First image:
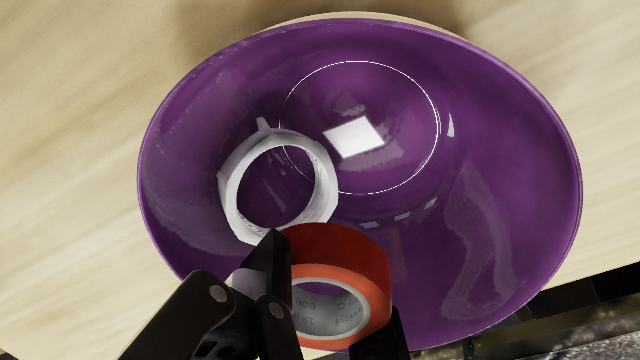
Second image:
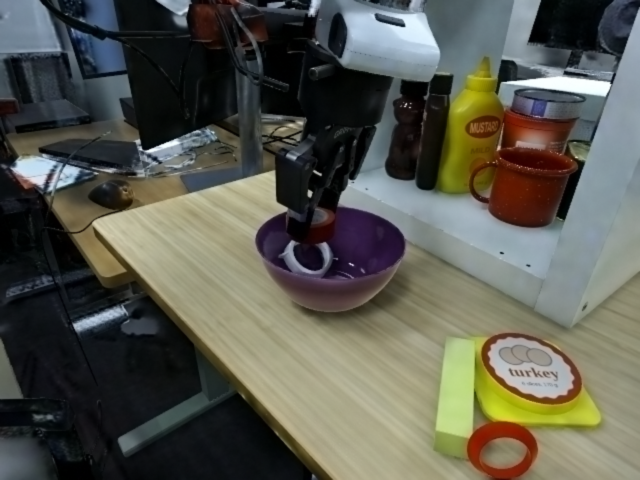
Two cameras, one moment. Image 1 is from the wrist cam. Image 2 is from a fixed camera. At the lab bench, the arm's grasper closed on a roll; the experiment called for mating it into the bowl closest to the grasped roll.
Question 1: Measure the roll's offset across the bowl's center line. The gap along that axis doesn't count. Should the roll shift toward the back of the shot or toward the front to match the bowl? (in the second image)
Toward the front
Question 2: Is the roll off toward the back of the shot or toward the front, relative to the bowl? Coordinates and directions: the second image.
Toward the back
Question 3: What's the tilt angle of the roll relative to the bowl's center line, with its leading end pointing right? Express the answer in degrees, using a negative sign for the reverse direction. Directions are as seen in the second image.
1
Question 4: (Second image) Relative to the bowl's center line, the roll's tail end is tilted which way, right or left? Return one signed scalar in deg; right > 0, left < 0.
-1
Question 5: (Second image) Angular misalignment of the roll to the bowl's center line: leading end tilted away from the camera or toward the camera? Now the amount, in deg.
away, 1 deg
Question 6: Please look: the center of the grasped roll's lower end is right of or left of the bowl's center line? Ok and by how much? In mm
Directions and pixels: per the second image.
left, 21 mm
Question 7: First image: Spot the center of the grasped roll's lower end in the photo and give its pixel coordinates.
(323, 268)
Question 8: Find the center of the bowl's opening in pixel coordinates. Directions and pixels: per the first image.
(350, 230)
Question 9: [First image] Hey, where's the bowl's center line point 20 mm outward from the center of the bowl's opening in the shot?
(346, 272)
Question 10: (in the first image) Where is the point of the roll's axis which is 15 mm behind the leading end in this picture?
(320, 300)
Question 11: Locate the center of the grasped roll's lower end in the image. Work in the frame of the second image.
(310, 232)
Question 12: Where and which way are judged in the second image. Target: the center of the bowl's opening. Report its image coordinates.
(330, 237)
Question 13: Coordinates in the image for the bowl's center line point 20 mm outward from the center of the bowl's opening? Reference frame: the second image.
(331, 220)
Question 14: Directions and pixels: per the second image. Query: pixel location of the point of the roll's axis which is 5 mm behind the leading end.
(310, 228)
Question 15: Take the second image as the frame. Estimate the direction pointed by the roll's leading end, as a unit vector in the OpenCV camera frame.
[-0.01, 0.87, 0.50]
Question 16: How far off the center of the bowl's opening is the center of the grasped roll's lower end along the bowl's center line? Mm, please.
2 mm
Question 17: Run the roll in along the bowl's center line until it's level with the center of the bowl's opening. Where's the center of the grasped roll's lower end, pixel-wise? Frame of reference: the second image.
(310, 233)
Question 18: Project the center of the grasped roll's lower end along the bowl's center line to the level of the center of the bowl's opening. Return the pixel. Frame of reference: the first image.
(323, 265)
